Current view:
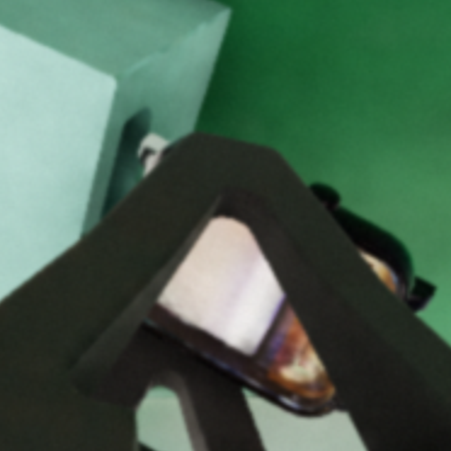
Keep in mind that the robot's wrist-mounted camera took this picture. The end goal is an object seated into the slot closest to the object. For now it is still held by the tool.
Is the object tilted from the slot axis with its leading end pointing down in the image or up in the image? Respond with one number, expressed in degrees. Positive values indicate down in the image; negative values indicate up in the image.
-1
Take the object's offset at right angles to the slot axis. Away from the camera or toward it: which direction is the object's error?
Toward the camera.
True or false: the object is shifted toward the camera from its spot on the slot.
True
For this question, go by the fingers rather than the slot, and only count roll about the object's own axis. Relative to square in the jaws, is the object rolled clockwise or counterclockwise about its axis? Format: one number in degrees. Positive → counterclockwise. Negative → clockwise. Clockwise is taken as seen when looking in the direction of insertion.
-9
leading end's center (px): [122, 205]
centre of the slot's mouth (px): [117, 202]
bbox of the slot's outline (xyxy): [83, 106, 151, 293]
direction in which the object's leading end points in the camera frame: [-0.85, -0.47, 0.23]
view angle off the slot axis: 73°
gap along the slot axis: 3 mm
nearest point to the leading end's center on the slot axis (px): [129, 209]
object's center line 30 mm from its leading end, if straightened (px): [278, 288]
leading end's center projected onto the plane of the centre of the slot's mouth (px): [109, 198]
